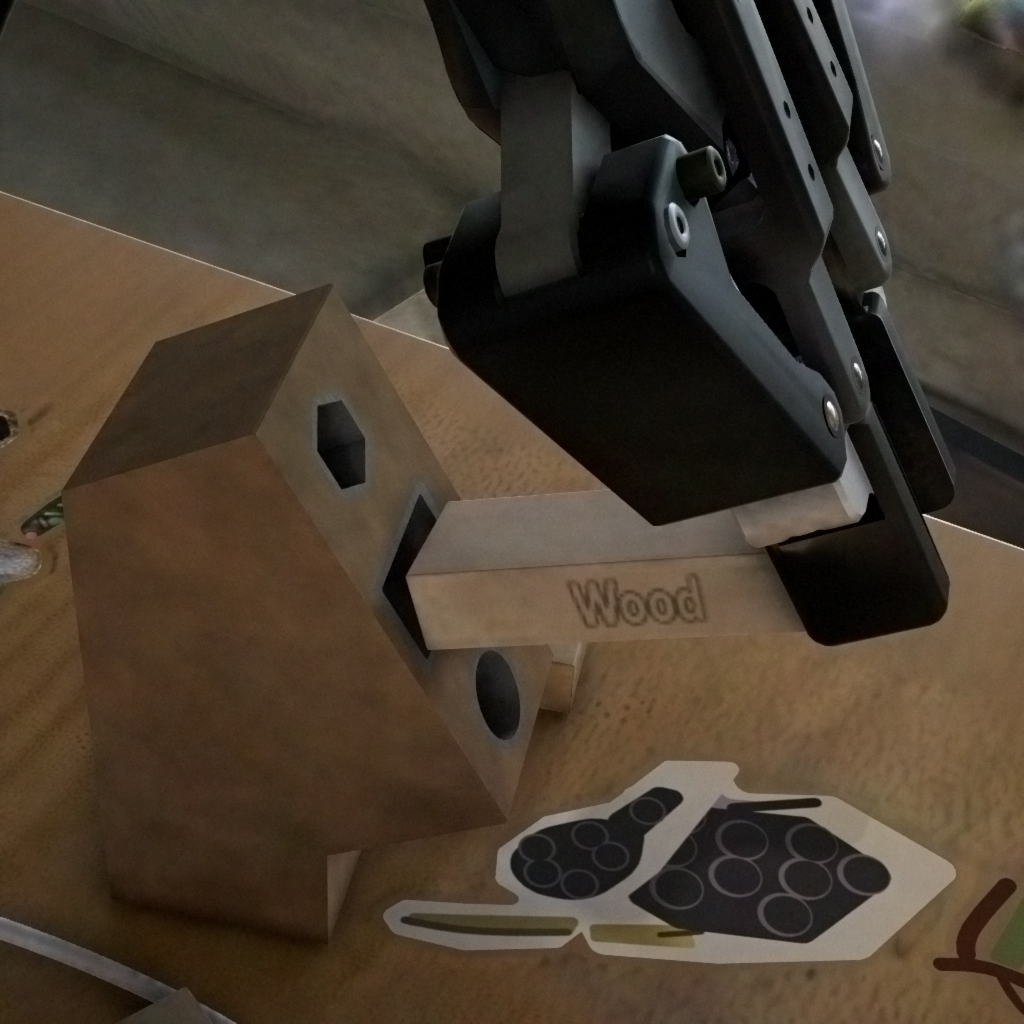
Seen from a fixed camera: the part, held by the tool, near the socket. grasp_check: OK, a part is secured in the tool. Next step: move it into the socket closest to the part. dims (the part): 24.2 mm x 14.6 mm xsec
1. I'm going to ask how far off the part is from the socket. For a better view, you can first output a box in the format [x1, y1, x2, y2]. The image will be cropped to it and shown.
[210, 190, 830, 810]
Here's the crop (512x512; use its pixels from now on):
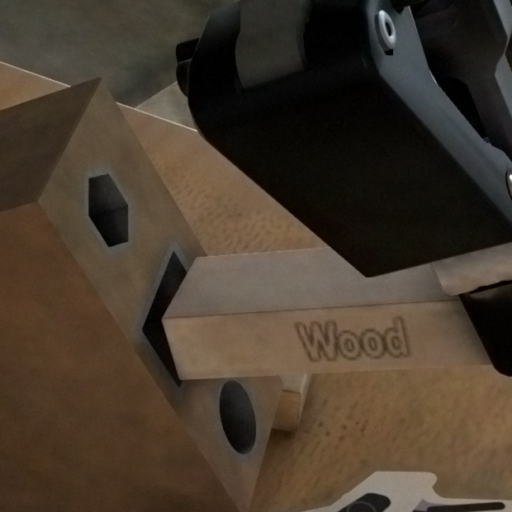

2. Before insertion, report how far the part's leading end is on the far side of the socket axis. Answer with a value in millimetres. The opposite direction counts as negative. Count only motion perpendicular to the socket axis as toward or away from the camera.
-0.5

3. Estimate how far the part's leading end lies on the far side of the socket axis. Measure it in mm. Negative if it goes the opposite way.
-0.5

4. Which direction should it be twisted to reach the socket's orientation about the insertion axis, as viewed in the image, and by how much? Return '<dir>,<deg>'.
counterclockwise,8

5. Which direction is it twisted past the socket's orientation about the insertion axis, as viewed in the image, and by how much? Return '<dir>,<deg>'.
clockwise,8

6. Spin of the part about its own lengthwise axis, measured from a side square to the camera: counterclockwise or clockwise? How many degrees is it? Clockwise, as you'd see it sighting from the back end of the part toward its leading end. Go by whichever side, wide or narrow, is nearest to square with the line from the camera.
counterclockwise, 31°

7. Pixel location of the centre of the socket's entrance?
(176, 318)

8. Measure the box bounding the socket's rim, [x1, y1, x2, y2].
[141, 250, 208, 388]

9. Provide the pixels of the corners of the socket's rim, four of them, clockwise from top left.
(173, 250), (208, 307), (179, 388), (141, 330)

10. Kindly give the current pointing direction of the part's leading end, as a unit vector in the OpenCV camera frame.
[-0.94, 0.07, 0.33]

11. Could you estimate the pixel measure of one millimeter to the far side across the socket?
2.3

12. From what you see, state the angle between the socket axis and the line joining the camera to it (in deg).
62°

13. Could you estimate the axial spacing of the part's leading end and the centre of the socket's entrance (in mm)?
2.7 mm

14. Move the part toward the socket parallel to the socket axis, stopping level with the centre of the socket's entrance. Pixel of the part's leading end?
(175, 320)

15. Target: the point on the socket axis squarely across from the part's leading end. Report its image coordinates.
(187, 315)
